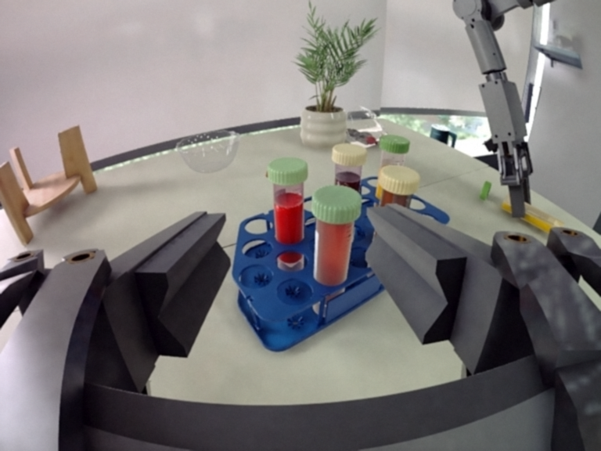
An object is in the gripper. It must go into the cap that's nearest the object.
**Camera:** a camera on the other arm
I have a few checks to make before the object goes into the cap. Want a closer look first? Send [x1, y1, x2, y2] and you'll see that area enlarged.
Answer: [450, 160, 550, 260]
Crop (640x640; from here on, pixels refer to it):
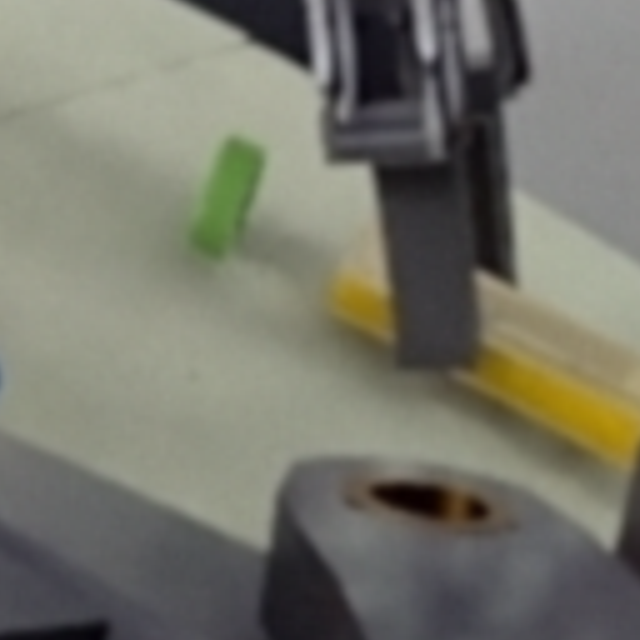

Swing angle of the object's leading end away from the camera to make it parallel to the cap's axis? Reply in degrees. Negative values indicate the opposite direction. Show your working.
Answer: If it were straight, the object would be seen about 90° from end-on
It's seen about 78° from end-on
Its tail end leans 90 - 78 = 12° toward the camera, so its leading end points away from the camera
Answer: -12

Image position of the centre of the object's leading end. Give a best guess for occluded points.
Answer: (351, 265)

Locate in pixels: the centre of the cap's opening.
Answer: (245, 206)

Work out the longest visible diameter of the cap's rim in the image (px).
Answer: 101 px

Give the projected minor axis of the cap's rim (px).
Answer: 7 px

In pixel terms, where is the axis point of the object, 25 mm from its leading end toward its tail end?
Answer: (429, 303)

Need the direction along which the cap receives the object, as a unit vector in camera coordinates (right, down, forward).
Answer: [-0.70, -0.43, 0.57]

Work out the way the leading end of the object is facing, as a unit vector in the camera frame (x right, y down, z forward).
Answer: [-0.55, -0.43, 0.71]

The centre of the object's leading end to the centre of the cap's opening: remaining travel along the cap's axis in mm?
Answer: 34.7 mm

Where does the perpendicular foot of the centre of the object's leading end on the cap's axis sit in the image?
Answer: (354, 258)
